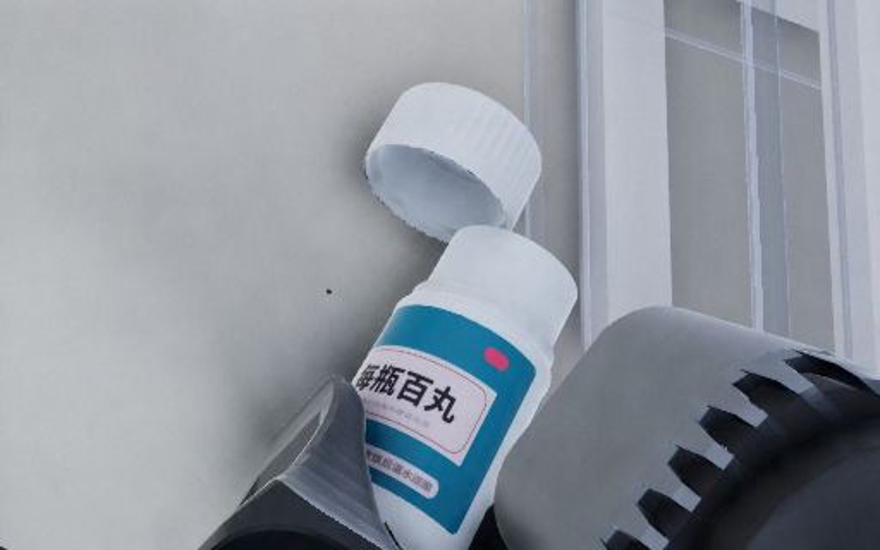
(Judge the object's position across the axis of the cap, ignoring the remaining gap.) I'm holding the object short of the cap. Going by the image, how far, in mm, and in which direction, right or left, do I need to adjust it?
22.5 mm, left
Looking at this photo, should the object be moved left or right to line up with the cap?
It should be moved left.
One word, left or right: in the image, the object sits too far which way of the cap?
right
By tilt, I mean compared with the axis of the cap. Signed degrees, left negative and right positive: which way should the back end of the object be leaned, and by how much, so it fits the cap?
+2.1°
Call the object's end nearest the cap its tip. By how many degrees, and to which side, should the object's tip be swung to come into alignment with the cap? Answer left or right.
2.1 degrees, left
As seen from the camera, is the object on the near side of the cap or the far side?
far
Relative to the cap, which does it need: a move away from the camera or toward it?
toward
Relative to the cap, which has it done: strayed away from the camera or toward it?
away
